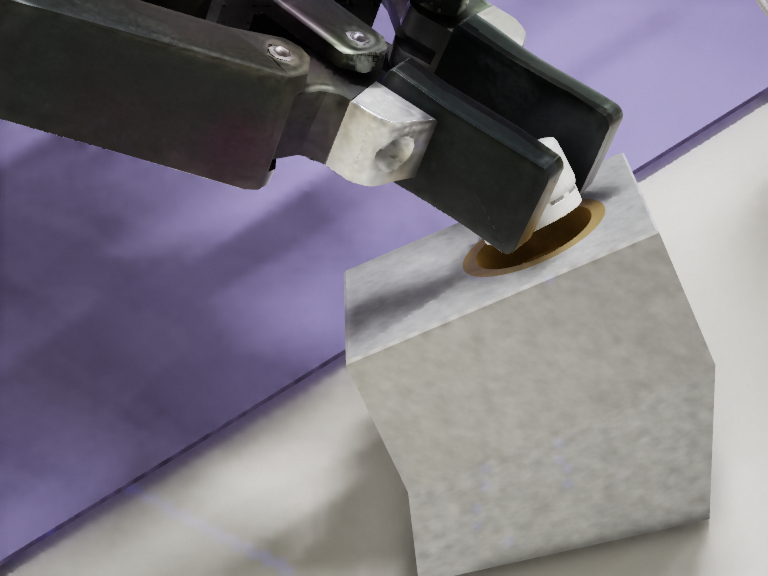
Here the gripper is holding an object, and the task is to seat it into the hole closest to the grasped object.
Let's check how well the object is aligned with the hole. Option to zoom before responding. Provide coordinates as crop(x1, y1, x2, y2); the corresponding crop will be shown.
crop(440, 170, 660, 390)
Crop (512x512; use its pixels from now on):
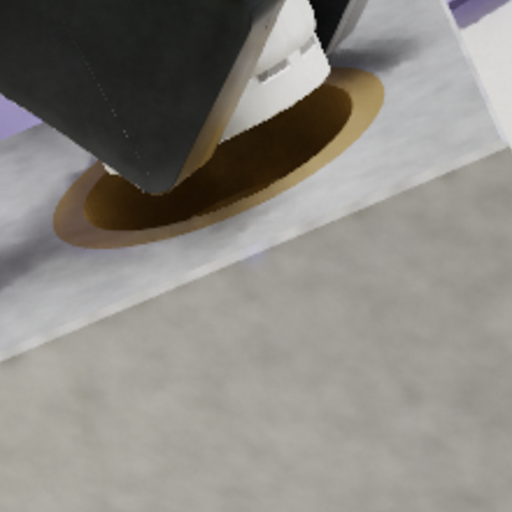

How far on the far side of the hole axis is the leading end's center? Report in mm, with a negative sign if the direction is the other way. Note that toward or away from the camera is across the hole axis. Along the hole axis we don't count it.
1

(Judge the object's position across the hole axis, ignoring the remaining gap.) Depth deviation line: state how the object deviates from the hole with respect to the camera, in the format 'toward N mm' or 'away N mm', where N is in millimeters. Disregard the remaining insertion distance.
away 1 mm

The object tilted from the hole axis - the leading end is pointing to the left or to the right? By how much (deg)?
Right, 1°

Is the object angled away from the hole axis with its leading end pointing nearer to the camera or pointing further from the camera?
Nearer
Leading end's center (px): (218, 120)
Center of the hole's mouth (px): (217, 156)
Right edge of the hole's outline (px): (351, 96)
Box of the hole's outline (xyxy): [84, 83, 352, 230]
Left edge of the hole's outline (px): (84, 215)
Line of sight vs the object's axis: 80°
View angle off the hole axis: 71°
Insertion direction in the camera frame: [0.41, 0.85, 0.32]
